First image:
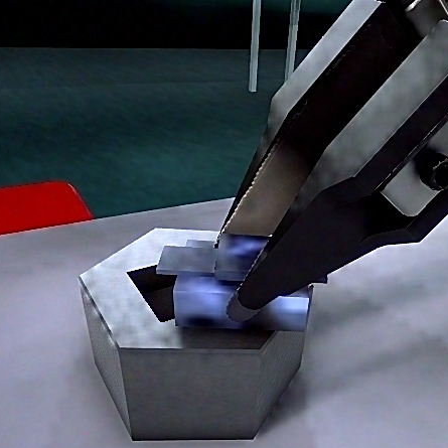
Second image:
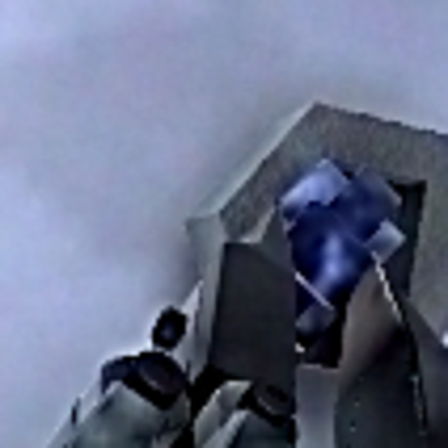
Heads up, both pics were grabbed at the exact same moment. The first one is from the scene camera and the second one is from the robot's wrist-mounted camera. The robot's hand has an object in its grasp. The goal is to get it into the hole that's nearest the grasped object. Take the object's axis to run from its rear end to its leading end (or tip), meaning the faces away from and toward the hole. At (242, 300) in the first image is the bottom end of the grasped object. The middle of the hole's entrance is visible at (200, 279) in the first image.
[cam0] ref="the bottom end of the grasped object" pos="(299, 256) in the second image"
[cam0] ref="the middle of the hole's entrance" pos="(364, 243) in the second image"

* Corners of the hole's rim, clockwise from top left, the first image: (126, 272), (230, 246), (272, 287), (160, 322)
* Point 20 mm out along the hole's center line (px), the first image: (199, 200)
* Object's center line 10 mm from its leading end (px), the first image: (244, 262)
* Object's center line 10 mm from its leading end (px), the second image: (319, 254)
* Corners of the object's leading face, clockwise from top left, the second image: (310, 165), (383, 240), (287, 349), (208, 272)
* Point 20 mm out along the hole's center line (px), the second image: (413, 237)
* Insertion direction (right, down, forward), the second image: [-0.31, 0.19, 0.93]
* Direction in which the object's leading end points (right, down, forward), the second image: [-0.32, 0.20, 0.93]
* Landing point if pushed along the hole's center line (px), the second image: (298, 256)
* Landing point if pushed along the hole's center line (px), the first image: (242, 301)

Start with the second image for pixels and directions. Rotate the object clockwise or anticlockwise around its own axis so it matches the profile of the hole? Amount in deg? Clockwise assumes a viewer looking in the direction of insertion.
Anticlockwise, 33 degrees

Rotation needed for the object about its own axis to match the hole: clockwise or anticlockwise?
Anticlockwise

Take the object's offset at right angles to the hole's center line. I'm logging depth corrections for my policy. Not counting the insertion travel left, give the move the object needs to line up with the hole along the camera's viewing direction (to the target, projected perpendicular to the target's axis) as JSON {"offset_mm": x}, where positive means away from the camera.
{"offset_mm": 12.4}

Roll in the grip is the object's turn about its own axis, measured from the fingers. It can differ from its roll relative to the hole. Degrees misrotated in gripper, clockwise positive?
+17°

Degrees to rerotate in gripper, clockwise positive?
-17°

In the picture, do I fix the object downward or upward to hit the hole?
Fix it upward in the picture.

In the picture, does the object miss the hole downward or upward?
It misses downward in the picture.

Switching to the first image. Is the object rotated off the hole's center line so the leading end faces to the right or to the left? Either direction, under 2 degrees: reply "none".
none
